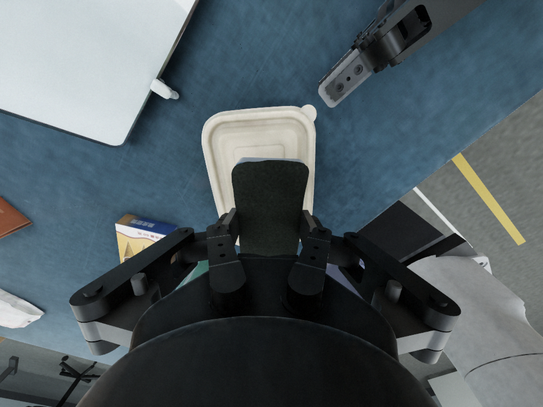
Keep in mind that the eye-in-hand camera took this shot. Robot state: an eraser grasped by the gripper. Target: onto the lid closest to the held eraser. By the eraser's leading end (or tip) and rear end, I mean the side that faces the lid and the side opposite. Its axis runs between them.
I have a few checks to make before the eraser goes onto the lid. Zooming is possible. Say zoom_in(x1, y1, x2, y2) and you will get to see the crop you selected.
zoom_in(150, 80, 380, 310)
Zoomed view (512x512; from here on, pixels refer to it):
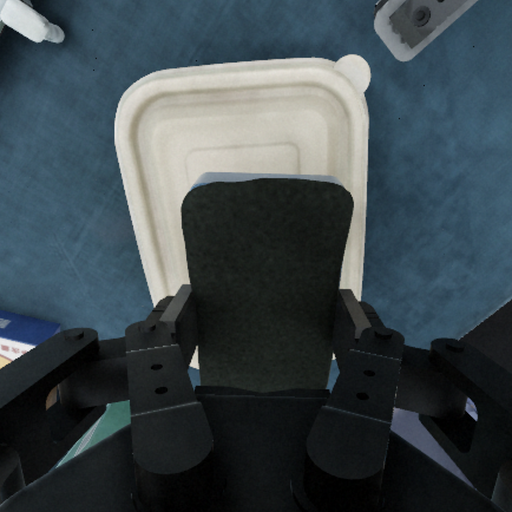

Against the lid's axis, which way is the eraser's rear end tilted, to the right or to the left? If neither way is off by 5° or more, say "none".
none

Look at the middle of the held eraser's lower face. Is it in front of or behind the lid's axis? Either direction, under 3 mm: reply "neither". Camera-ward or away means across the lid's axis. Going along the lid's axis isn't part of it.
in front

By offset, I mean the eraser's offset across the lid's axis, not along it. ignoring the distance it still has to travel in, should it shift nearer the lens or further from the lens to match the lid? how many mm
further from the lens, 6.5 mm

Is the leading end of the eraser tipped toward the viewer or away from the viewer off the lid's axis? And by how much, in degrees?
1° toward

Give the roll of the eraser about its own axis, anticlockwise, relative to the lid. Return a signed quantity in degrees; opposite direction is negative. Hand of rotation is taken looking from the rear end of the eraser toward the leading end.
-5

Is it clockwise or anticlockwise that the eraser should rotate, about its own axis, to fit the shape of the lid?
anticlockwise

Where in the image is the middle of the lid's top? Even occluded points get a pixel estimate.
[250, 253]

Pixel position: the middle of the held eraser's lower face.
[266, 297]

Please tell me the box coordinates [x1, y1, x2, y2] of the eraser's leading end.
[195, 170, 344, 389]

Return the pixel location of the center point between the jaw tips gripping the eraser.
[266, 312]

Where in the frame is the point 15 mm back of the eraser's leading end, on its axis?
[265, 318]

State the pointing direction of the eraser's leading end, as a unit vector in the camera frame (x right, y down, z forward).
[0.00, -0.50, 0.87]

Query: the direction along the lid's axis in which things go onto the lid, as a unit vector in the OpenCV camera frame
[0.02, -0.49, 0.87]

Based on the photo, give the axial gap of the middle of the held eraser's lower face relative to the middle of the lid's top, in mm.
54.2

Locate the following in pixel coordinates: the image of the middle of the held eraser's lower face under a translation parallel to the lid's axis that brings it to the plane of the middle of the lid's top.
[268, 244]
